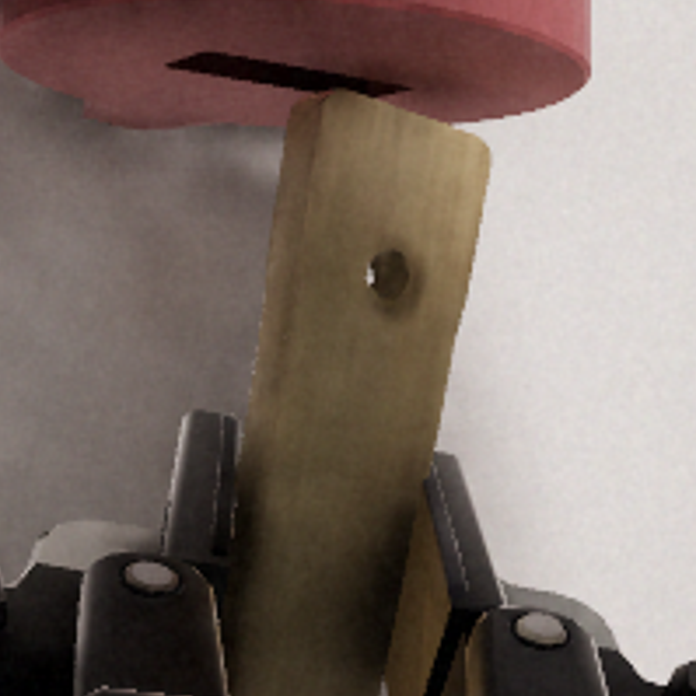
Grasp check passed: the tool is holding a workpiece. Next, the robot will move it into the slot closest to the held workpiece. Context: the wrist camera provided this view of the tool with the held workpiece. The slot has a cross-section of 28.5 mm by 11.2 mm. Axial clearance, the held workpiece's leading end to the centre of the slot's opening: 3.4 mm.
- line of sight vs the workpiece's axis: 75.6 deg
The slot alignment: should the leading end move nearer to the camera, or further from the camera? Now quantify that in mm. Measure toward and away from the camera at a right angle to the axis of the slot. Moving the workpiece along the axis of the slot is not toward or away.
nearer, 2.0 mm
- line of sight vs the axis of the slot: 77.9 deg
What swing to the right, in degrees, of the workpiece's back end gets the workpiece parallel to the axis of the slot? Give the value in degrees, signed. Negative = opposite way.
7.0
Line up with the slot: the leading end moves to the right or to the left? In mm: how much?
left, 12.5 mm
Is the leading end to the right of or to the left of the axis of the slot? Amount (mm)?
right, 12.5 mm
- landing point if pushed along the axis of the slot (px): (397, 85)
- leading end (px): (396, 113)
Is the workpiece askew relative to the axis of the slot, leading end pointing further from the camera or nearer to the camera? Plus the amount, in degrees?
further, 3.6 deg
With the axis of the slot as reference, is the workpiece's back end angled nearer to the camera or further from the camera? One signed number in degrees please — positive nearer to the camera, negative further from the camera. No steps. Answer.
3.6
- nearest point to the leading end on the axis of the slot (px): (289, 106)
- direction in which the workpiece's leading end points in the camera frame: [0.15, -0.95, 0.27]
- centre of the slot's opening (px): (291, 77)
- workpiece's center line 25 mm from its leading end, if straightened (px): (389, 327)
